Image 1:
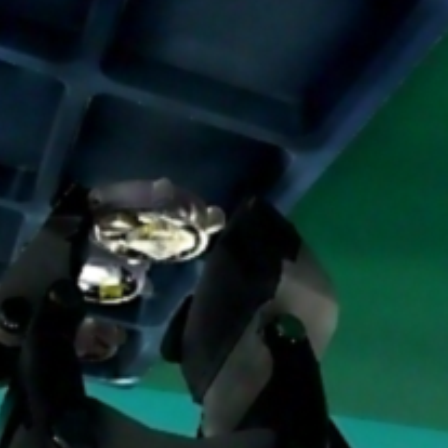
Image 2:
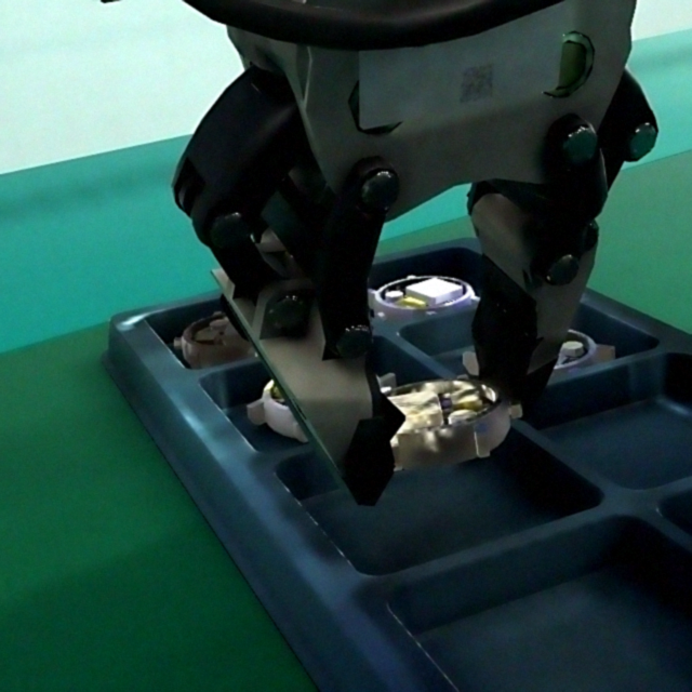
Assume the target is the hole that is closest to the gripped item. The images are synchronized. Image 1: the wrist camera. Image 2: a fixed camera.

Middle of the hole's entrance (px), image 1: (162, 184)
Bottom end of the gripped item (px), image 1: (150, 208)
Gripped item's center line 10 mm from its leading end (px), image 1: (147, 238)
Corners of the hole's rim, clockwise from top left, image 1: (91, 88), (298, 152), (216, 255), (47, 210)
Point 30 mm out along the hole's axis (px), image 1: (153, 267)
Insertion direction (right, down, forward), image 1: [0.09, -0.69, 0.72]
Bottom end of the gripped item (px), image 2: (435, 441)
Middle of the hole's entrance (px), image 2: (430, 480)
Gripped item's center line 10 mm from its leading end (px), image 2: (429, 403)
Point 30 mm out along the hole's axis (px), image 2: (422, 368)
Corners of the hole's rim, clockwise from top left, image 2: (266, 463), (479, 404), (614, 500), (366, 581)
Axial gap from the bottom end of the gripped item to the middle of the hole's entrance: 9.7 mm
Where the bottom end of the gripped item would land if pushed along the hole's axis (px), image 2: (437, 476)
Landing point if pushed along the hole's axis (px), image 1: (153, 183)
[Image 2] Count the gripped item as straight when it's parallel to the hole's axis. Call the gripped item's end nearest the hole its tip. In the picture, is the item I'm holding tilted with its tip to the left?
No
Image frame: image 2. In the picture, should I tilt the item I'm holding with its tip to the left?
Yes
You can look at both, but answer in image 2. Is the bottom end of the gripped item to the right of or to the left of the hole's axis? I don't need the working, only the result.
Right
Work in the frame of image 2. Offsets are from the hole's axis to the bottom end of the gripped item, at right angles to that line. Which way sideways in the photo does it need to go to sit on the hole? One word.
left
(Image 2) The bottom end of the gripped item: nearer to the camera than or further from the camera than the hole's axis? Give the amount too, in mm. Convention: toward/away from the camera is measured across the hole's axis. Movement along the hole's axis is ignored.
2.1 mm further
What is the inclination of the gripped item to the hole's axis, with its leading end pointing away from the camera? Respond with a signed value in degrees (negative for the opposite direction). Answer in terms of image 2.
-5
